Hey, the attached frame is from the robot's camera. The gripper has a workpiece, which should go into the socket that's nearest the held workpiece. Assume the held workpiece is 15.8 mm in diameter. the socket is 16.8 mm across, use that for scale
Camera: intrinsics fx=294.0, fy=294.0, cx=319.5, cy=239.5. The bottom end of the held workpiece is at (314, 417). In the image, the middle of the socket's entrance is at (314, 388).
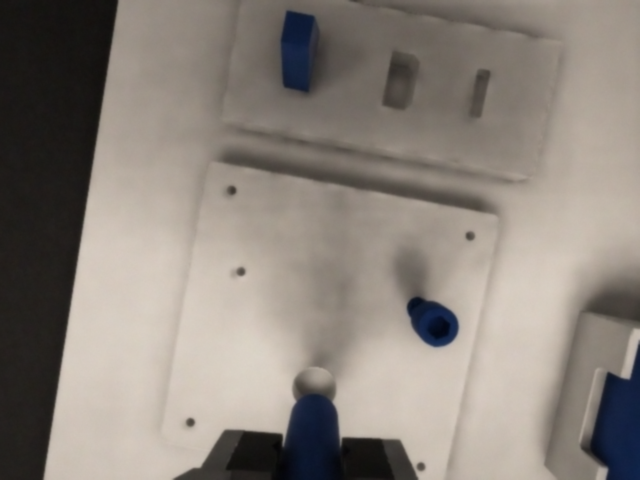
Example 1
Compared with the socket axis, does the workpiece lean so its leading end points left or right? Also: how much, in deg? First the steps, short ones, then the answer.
Leading end at (314, 417)
20 mm back along its center line: (311, 457)
If it were straight, that would be at (312, 466)
The difference has a component of 1.0 px left
At about 3.77 px/mm, that's 1.0 / 3.77 = 0.3 mm
Its tail end leans asin(0.3 / 20) = 1° that way, so its leading end points right
Answer: 1° right
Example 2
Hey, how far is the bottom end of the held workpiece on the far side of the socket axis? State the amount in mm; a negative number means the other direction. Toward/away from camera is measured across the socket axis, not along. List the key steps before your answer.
Leading end at (314, 417), socket at (314, 388)
Gap along the axis ≈ 13.8 mm
Pushed straight in, it lands at (315, 394)
Its miss has a component of 5.5 px away from the camera
Scale that way ≈ 2.57 px/mm
Offset = 5.5 / 2.57 = 2.1 mm
Answer: +2.1
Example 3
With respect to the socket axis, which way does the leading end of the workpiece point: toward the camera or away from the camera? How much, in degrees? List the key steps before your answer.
Leading end at (314, 417)
20 mm back along its center line: (311, 457)
If it were straight, that would be at (312, 466)
The difference has a component of 8.8 px toward the camera
At about 3.65 px/mm, that's 8.8 / 3.65 = 2.4 mm
Its tail end leans asin(2.4 / 20) = 7° that way, so its leading end points away from the camera
Answer: 7° away
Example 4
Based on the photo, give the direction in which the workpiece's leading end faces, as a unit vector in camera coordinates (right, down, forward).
[0.02, 0.08, 1.00]
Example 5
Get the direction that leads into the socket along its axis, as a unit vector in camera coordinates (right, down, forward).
[0.01, -0.04, 1.00]
